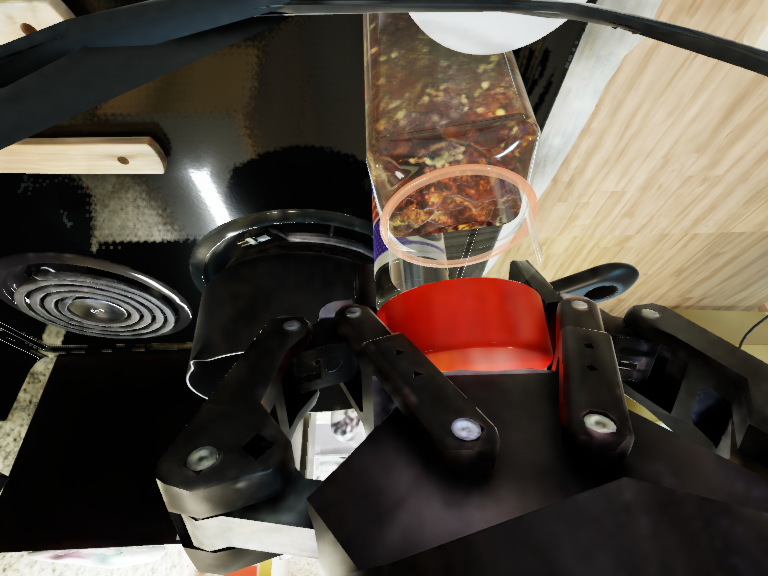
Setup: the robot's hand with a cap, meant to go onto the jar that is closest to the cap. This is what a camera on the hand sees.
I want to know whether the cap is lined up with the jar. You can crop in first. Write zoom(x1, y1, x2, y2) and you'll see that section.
zoom(290, 150, 590, 450)
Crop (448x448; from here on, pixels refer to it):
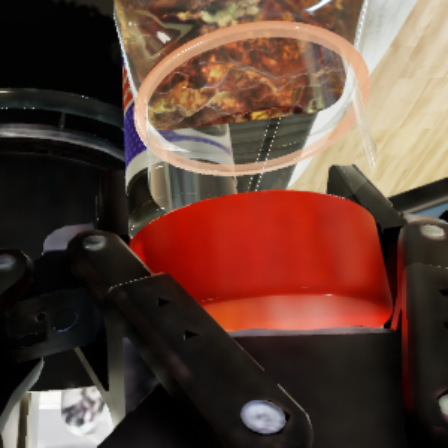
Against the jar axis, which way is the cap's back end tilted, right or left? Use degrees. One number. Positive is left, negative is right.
0
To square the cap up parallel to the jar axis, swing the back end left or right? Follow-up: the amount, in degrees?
0°
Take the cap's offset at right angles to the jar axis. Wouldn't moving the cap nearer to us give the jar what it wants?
Yes
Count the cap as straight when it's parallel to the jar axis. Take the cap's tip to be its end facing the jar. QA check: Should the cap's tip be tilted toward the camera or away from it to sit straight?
The tip should be tilted 3° away from the camera.
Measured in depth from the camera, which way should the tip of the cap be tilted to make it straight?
Away from the camera
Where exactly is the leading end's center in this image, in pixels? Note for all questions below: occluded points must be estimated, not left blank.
(248, 246)
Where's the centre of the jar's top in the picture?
(250, 114)
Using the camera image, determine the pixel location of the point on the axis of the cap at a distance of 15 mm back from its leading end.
(256, 309)
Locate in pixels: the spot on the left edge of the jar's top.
(136, 134)
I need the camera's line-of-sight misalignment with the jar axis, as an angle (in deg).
53°
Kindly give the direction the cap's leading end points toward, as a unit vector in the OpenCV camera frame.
[-0.04, -0.89, 0.44]
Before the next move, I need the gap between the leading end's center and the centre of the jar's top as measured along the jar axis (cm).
3.0 cm
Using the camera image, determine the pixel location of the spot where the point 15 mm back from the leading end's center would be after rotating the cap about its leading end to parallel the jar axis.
(257, 308)
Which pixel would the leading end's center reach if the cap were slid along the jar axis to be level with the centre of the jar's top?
(233, 141)
